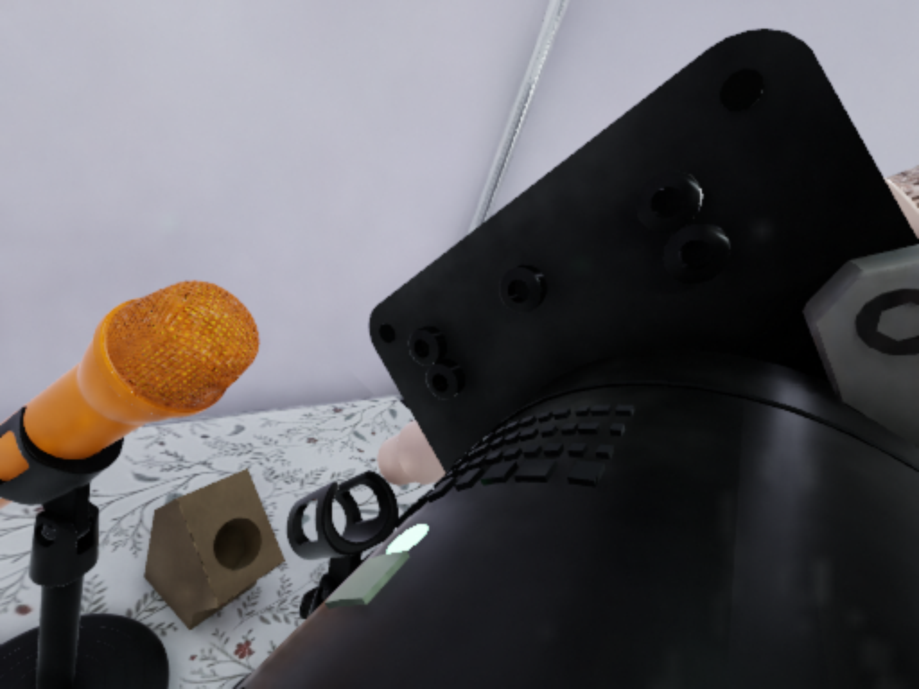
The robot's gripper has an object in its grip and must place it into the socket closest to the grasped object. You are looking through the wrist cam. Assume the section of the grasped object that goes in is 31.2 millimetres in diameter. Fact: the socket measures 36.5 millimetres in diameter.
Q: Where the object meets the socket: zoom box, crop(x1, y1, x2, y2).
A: crop(60, 279, 470, 689)
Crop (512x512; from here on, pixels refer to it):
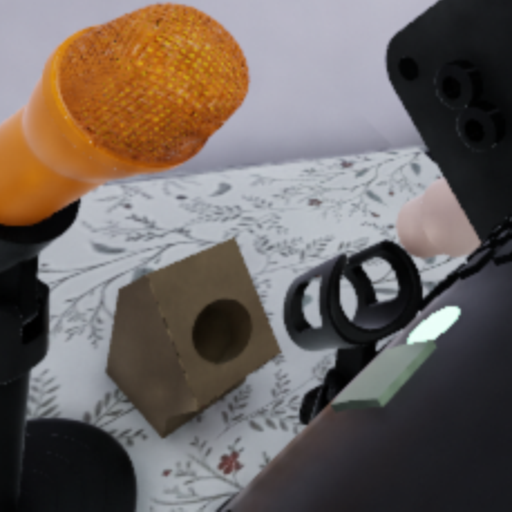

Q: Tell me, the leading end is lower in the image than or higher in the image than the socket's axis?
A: higher

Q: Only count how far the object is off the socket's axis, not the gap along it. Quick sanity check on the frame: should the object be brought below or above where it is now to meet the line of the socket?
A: Below

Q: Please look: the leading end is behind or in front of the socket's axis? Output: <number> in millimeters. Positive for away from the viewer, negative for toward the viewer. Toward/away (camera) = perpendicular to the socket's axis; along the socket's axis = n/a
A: -15.4

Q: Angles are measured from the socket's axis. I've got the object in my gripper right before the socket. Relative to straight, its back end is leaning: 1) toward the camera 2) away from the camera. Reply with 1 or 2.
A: 1

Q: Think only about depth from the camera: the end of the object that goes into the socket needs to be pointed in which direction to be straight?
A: Toward the camera
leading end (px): [419, 228]
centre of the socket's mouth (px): [223, 330]
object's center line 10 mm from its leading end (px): [434, 223]
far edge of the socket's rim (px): [251, 319]
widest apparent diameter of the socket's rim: 67 px
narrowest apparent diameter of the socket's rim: 57 px
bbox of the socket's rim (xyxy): [192, 298, 251, 363]
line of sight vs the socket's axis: 28°
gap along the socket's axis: 191.1 mm
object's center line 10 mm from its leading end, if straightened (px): [436, 221]
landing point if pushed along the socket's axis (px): [193, 319]
